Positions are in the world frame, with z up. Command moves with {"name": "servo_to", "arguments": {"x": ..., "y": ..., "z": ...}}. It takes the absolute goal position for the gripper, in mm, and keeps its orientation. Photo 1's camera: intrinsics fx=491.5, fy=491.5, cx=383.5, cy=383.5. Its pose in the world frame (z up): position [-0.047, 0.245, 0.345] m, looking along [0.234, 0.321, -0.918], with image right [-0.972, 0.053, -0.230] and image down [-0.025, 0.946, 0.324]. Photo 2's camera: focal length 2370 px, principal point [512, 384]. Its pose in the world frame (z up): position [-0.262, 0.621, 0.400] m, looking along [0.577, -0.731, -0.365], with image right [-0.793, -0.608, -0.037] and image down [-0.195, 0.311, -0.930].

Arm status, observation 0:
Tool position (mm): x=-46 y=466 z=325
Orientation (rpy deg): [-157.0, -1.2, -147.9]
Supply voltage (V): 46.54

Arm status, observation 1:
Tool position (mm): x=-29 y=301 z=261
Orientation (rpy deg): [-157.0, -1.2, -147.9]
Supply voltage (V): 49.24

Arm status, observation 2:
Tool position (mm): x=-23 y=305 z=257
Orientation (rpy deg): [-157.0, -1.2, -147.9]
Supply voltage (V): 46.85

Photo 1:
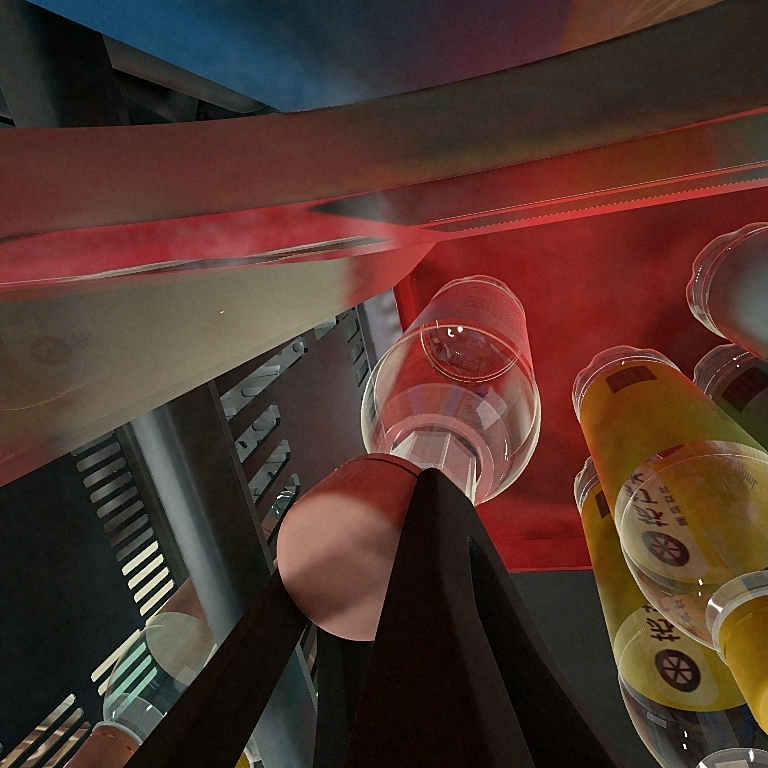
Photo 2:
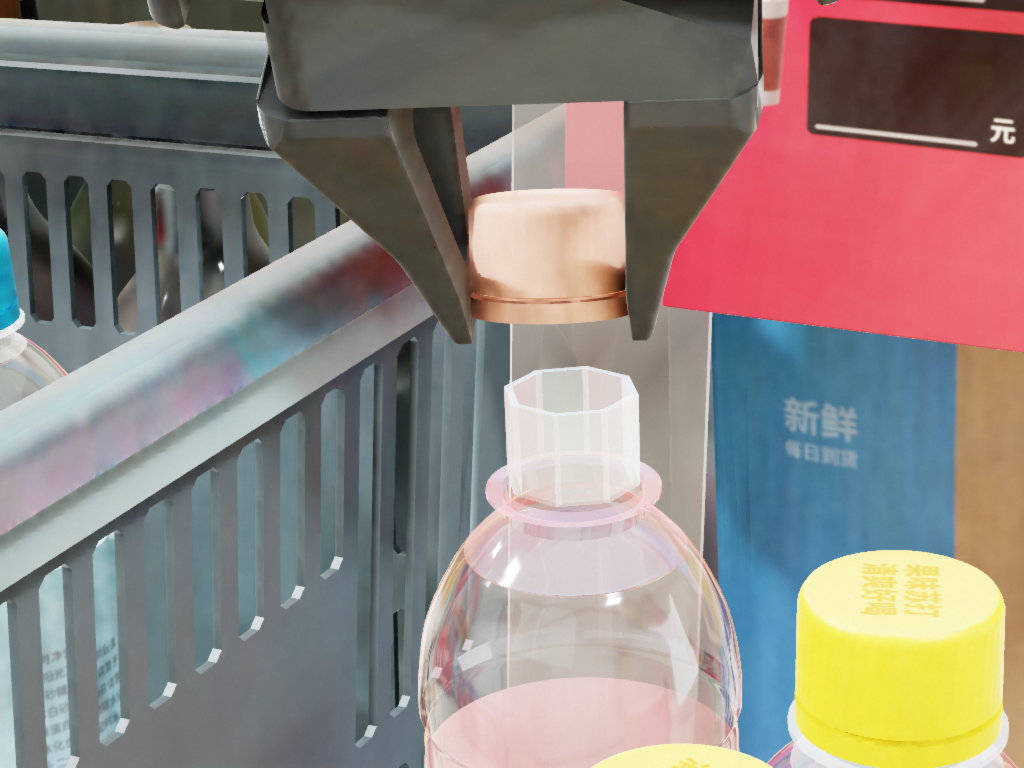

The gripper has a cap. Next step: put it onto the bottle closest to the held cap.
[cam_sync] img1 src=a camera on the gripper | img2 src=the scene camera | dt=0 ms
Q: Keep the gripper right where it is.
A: {"name": "servo_to", "arguments": {"x": -23, "y": 305, "z": 257}}
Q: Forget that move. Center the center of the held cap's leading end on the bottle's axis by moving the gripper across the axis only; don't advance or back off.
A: {"name": "servo_to", "arguments": {"x": -29, "y": 309, "z": 257}}
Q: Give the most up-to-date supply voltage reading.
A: 46.85 V
